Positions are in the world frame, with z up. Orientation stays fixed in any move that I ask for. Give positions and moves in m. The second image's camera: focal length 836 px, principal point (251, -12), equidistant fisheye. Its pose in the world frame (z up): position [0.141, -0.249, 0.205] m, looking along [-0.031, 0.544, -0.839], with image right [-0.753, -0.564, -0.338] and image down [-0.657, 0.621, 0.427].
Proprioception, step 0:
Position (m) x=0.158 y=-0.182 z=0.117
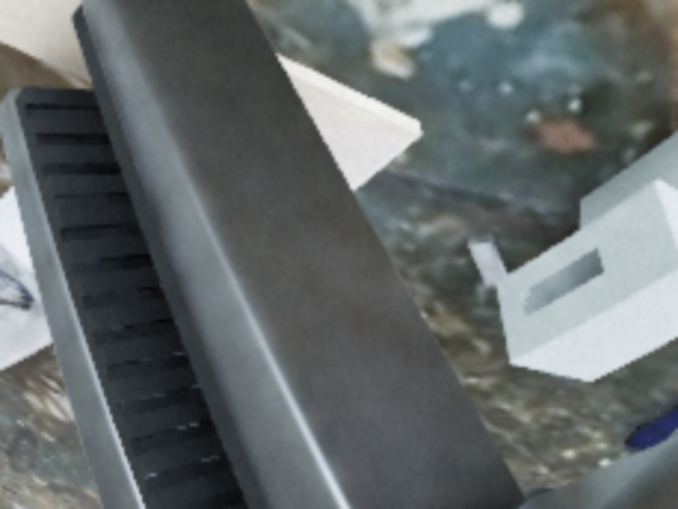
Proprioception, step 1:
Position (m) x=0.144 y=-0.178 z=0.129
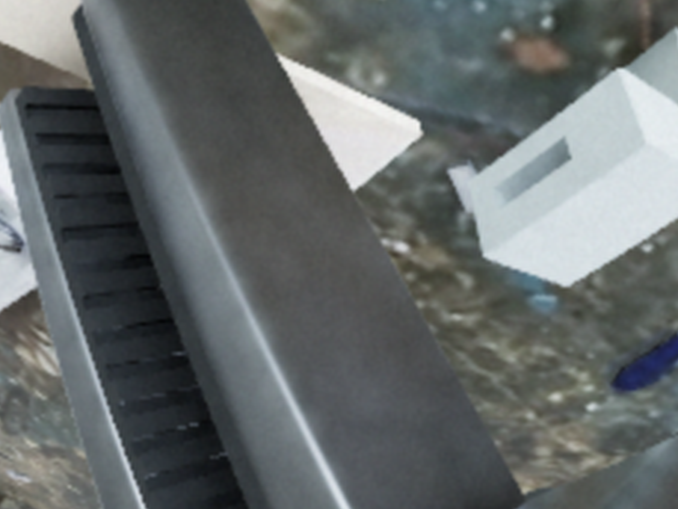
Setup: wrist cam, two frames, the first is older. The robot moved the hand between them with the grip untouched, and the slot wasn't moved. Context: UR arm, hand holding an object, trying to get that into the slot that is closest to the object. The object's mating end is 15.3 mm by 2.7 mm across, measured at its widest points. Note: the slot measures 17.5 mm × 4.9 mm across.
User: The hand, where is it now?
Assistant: x=0.144 y=-0.178 z=0.129
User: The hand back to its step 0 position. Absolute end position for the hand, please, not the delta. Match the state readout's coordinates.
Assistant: x=0.158 y=-0.182 z=0.117
